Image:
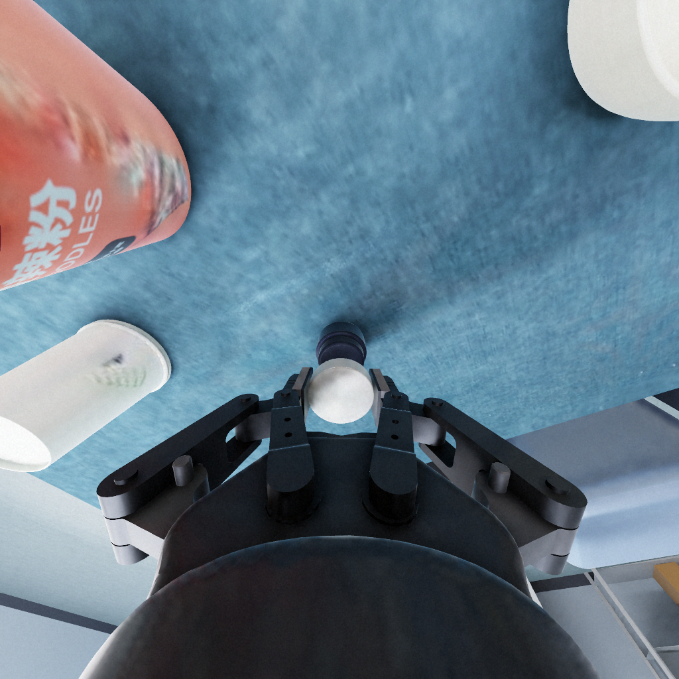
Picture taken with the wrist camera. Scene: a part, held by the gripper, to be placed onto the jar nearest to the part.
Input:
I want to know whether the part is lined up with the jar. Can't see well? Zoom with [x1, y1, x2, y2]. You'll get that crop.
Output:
[290, 320, 400, 430]
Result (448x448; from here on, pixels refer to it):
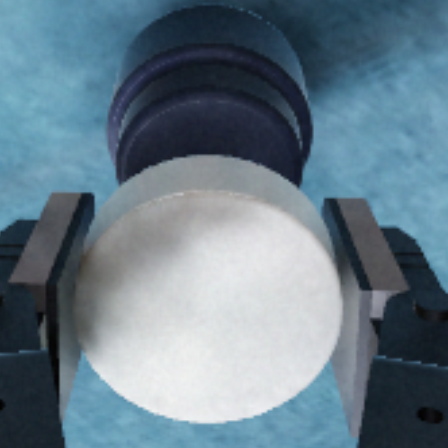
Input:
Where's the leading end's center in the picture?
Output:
[208, 268]
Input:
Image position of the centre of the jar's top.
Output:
[209, 174]
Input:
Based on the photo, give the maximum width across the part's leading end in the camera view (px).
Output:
251 px
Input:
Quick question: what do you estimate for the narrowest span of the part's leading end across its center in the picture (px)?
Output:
218 px
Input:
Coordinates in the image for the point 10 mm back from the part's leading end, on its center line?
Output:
[207, 304]
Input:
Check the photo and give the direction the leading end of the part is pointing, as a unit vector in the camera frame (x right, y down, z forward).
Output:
[0.01, -0.35, 0.94]
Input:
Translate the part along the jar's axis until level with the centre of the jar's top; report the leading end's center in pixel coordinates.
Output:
[208, 183]
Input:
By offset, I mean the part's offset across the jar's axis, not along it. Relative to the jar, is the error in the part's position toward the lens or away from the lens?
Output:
Away from the lens
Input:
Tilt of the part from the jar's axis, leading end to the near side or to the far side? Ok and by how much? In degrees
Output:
Far side, 8 degrees
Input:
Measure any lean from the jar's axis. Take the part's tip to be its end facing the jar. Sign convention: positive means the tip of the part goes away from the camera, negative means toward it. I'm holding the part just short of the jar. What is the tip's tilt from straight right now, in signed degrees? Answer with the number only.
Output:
8
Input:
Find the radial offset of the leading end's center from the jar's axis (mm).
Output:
2 mm
